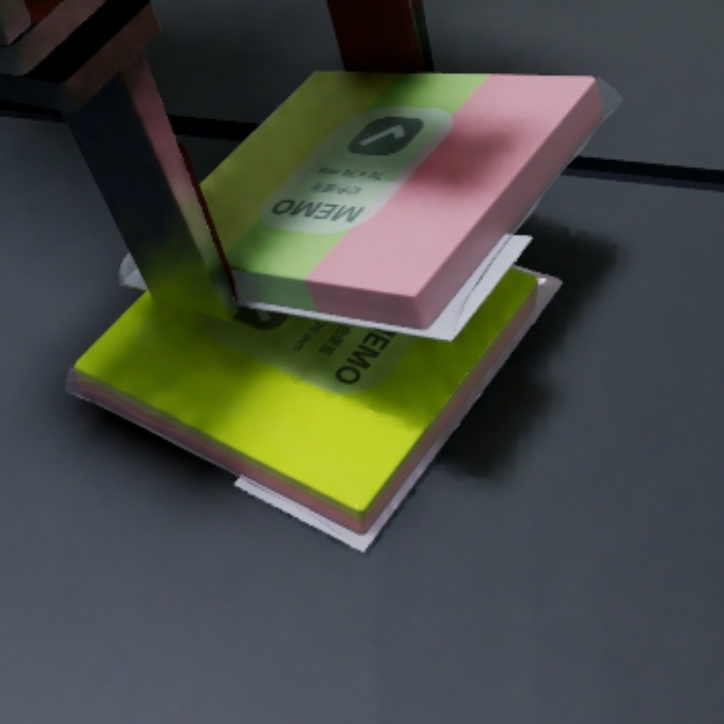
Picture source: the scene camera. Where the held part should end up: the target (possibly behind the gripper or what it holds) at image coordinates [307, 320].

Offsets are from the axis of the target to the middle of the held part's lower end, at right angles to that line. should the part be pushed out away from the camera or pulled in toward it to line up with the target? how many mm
pulled in toward the camera, 14.6 mm
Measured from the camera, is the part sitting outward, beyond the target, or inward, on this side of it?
Outward
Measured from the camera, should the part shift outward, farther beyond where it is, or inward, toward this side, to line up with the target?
Inward
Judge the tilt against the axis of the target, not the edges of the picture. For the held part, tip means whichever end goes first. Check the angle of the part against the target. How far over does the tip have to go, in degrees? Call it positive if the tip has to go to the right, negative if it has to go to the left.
-14°
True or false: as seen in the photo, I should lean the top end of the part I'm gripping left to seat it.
False
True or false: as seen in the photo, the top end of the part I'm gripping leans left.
True
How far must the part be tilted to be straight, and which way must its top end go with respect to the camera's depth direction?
10 degrees, top end toward the camera
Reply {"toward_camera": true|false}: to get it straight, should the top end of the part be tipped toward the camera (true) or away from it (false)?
{"toward_camera": true}
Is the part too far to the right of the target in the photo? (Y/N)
Y
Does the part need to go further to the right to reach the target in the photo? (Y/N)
N
